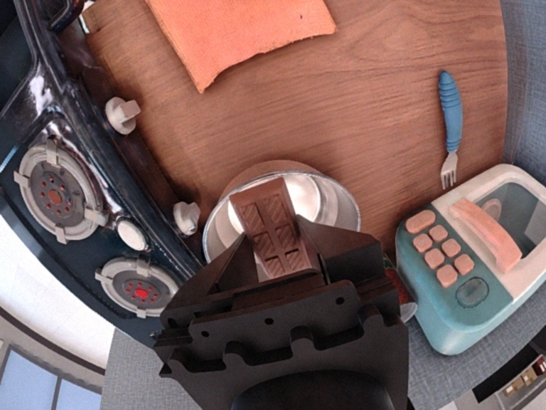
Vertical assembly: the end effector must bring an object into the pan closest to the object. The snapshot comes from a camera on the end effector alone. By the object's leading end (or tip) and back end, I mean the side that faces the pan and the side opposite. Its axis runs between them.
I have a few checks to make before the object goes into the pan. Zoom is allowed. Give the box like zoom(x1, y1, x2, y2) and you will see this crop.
zoom(80, 50, 380, 350)
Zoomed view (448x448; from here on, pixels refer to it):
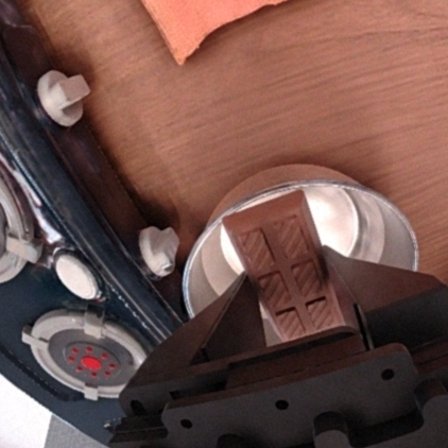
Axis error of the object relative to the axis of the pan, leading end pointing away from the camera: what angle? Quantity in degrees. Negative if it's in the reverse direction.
6
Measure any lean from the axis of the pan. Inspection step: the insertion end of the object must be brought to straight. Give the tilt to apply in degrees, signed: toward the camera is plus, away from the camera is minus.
6°
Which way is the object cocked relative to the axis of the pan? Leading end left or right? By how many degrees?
0°
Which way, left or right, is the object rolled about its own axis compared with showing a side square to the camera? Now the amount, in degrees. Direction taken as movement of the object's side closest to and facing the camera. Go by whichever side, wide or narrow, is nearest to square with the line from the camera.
8° left
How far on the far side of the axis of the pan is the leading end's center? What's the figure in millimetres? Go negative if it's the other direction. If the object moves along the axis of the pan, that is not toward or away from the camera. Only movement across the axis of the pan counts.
-22.6
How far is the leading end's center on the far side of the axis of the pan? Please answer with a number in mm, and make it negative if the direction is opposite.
-22.6
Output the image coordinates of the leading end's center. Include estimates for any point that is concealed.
[287, 268]
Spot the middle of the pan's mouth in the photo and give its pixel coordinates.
[306, 292]
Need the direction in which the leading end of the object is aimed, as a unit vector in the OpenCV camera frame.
[-0.13, -0.46, 0.88]
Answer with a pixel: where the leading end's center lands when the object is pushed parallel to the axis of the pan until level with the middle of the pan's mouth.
[285, 260]
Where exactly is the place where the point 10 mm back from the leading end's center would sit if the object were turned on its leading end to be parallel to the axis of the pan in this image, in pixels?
[291, 283]
